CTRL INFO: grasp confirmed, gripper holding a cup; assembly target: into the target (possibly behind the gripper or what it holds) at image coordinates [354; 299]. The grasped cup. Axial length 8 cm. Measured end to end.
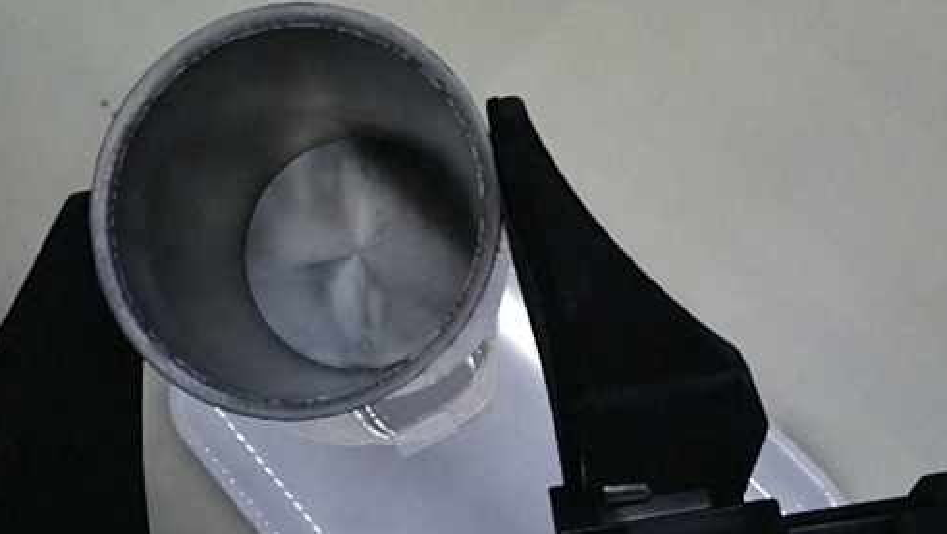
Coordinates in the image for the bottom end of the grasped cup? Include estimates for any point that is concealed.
(368, 258)
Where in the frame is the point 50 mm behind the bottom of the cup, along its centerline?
(326, 232)
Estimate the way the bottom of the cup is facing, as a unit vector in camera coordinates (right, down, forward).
[0.14, 0.07, 0.99]
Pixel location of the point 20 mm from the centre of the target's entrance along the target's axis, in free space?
(341, 285)
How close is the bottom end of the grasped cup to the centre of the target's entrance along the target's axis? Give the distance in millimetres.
Can't tell exactly from nearly end-on: roughly 15 to 43 mm. A side view would help.
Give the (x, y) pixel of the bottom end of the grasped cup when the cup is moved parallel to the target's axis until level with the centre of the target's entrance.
(385, 283)
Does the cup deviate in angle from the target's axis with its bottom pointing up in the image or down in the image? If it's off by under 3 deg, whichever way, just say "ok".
Up
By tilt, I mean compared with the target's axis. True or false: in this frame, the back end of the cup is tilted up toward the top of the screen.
False
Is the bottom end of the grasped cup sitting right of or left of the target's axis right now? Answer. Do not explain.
Right
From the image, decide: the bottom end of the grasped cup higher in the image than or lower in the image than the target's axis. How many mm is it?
Higher, 4.3 mm
